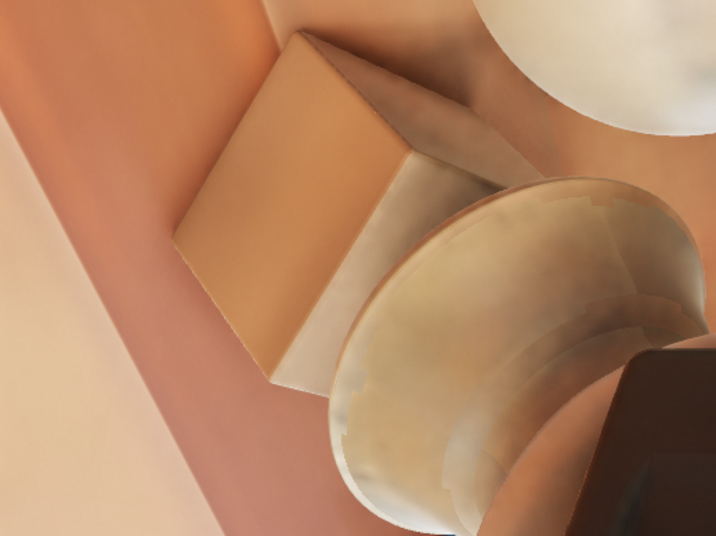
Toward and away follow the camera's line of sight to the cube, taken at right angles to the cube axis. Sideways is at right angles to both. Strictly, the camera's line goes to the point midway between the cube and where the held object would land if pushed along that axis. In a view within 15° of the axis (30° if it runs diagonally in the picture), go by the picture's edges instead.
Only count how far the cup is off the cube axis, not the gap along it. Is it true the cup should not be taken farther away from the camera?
No

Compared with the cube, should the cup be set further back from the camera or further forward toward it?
Further back
